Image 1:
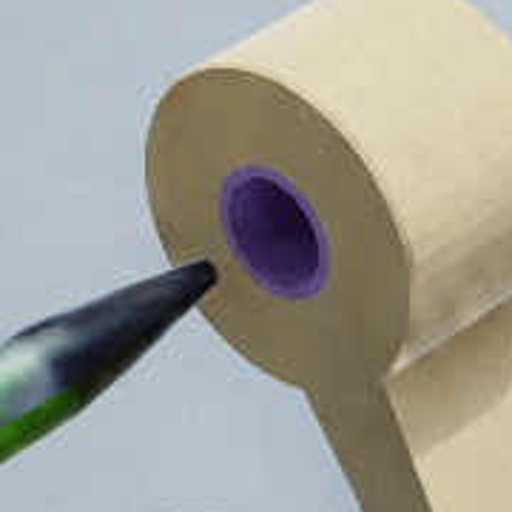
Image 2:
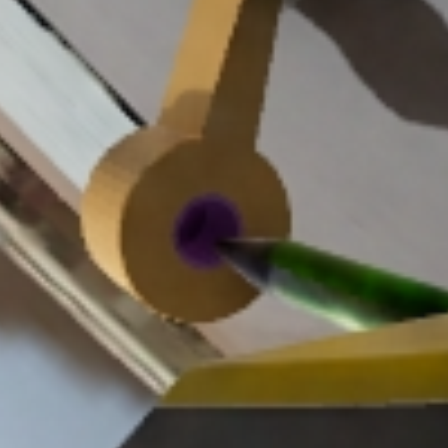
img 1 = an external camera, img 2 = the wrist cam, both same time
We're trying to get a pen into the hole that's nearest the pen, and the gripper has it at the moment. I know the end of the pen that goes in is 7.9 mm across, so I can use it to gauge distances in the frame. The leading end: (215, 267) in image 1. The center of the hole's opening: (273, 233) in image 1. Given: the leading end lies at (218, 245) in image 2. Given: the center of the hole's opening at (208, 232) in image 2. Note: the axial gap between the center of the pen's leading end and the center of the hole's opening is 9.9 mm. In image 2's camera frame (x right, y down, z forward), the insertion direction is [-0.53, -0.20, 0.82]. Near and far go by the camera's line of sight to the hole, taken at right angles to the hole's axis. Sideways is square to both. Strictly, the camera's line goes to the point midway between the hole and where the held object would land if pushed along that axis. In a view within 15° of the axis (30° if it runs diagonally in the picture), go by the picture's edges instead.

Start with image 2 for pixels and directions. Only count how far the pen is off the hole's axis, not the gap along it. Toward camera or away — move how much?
2.2 mm away from the camera.
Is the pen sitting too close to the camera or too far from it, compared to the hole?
Too close
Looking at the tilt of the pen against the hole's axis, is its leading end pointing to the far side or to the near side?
Near side
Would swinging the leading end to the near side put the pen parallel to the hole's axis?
No
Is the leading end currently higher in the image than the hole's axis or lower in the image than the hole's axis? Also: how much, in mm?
1.3 mm lower
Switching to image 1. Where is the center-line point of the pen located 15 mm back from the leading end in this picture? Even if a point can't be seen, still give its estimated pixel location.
(97, 342)
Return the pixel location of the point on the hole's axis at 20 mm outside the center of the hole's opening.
(127, 321)
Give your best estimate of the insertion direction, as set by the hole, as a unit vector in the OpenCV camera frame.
[0.72, -0.41, 0.56]
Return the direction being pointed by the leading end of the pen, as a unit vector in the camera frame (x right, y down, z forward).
[0.76, -0.45, 0.48]
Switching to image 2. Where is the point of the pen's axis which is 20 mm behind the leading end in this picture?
(283, 269)
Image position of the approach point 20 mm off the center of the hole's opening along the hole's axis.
(258, 256)
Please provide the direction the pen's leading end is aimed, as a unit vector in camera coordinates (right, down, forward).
[-0.61, -0.17, 0.77]
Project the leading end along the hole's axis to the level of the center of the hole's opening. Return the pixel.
(195, 233)
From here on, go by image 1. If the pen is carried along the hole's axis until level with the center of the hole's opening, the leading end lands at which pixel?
(286, 223)
